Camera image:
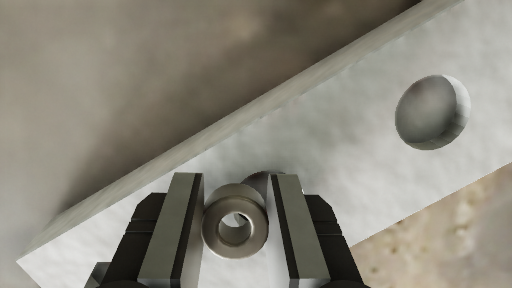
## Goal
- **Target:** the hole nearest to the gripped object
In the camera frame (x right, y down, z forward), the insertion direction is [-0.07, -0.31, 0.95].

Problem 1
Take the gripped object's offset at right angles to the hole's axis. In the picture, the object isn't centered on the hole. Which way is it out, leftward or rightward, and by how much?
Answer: Leftward, 9.3 mm
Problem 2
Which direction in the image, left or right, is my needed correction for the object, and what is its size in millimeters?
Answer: Right, 9.3 mm
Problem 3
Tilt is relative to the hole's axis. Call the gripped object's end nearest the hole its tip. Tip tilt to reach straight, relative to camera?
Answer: 6.2° toward the camera.
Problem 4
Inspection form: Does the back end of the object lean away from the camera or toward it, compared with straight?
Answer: The back end leans 6.2° toward the camera.
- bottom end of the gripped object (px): (235, 212)
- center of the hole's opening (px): (268, 204)
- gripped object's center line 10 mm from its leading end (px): (234, 228)
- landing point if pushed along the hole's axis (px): (234, 208)
